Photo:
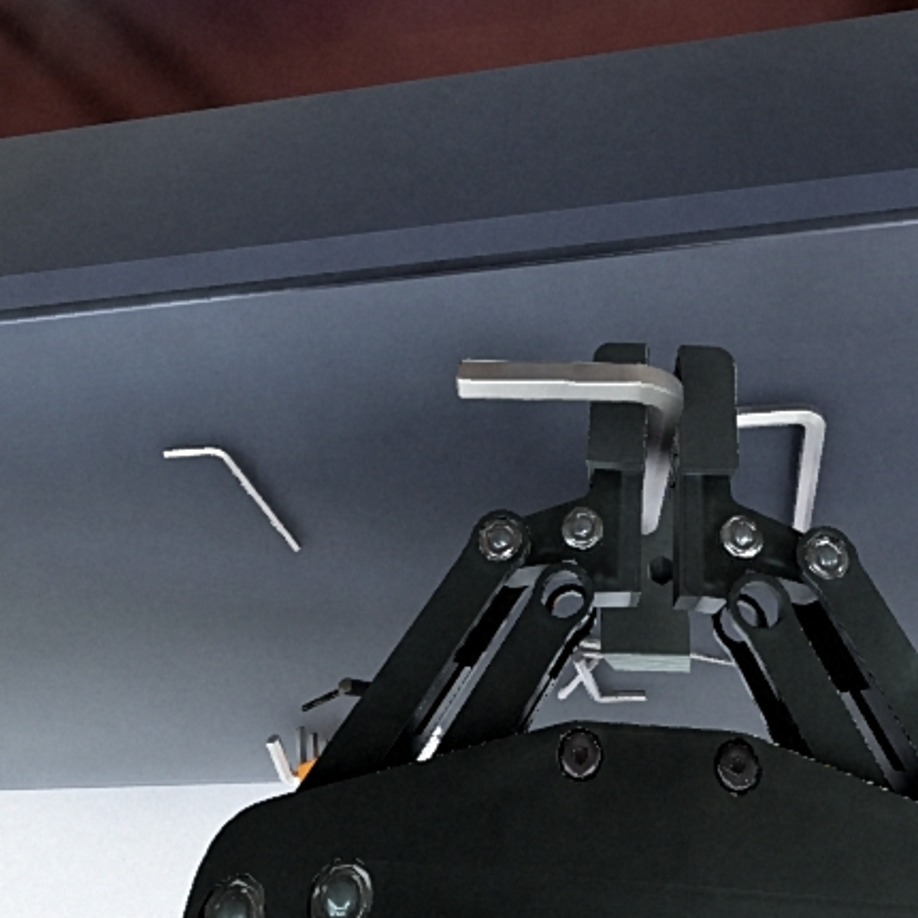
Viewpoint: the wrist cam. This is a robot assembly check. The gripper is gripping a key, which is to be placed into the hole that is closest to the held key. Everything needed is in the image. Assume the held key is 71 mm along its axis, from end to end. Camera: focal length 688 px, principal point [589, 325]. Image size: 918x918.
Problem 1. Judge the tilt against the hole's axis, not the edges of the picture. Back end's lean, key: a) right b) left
a
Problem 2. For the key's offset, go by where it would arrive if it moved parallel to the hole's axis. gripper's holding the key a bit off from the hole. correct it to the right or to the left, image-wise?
to the right
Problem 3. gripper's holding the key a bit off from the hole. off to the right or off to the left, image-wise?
to the left
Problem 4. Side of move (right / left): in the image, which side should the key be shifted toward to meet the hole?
Right
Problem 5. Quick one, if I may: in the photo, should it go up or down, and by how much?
Down, 4.0 mm
